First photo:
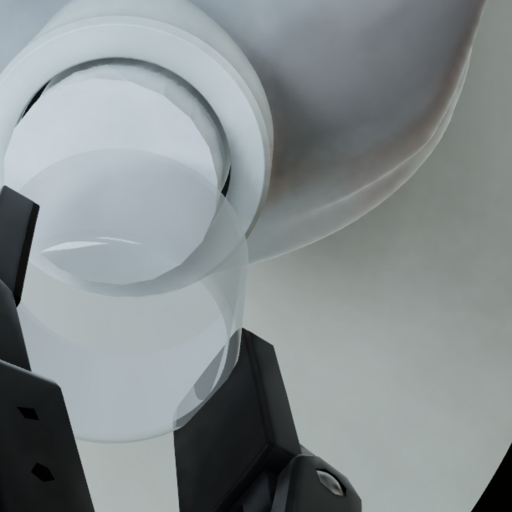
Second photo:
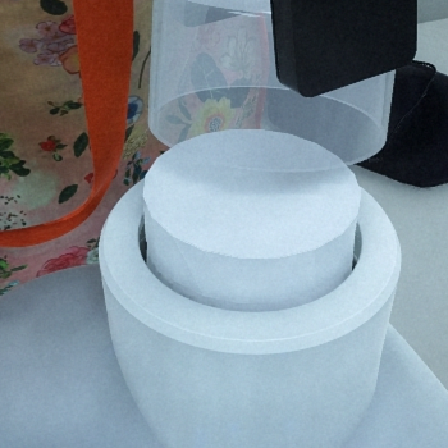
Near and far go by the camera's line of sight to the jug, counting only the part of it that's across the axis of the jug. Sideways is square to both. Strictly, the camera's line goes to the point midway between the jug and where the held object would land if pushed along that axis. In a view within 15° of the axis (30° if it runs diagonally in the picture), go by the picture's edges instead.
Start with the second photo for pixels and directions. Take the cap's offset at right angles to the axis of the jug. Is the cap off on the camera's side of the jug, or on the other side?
the other side
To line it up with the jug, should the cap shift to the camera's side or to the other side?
the camera's side
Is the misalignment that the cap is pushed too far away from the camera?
Yes
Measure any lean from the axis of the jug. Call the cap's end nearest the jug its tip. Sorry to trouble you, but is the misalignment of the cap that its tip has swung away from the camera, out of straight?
No
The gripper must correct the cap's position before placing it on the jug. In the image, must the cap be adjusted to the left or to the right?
To the left
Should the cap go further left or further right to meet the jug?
left
